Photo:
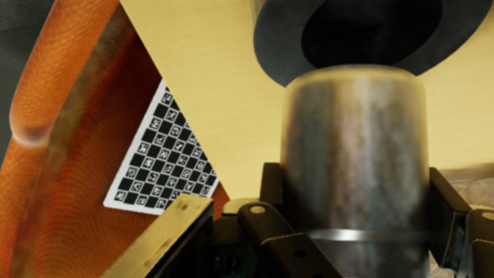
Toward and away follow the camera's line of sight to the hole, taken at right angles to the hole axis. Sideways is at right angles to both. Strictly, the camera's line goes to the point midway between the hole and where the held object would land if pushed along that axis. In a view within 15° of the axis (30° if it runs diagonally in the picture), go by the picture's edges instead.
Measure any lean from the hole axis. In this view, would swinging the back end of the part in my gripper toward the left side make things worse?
Yes
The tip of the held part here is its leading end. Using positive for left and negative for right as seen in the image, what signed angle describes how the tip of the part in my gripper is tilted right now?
-13°
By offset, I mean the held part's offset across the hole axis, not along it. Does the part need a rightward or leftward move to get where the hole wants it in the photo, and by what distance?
Rightward, 12 mm
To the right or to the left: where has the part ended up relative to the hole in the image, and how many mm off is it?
To the left, 12 mm
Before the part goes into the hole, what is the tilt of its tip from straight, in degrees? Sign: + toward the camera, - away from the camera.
+13°
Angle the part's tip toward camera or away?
away
